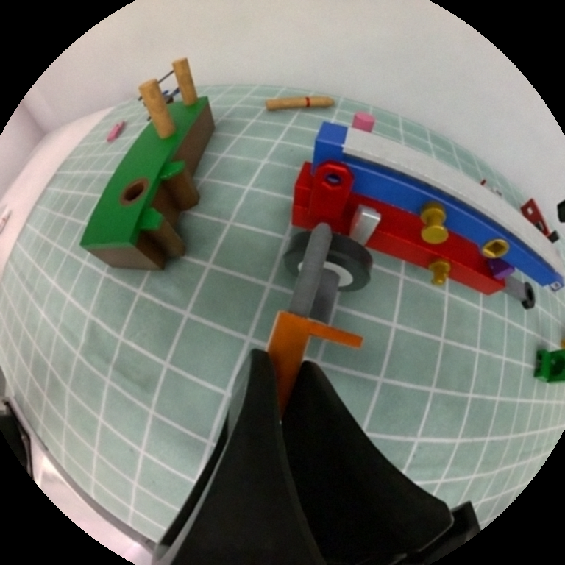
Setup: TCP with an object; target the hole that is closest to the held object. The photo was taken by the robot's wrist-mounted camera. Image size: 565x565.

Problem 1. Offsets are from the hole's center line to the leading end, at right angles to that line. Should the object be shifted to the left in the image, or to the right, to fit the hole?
It should be shifted to the left.
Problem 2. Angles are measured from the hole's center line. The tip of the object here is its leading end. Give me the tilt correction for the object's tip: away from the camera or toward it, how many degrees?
Away from the camera, 9°
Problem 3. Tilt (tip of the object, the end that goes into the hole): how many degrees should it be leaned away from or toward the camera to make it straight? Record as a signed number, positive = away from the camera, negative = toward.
9°
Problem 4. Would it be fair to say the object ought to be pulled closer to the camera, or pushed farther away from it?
pushed
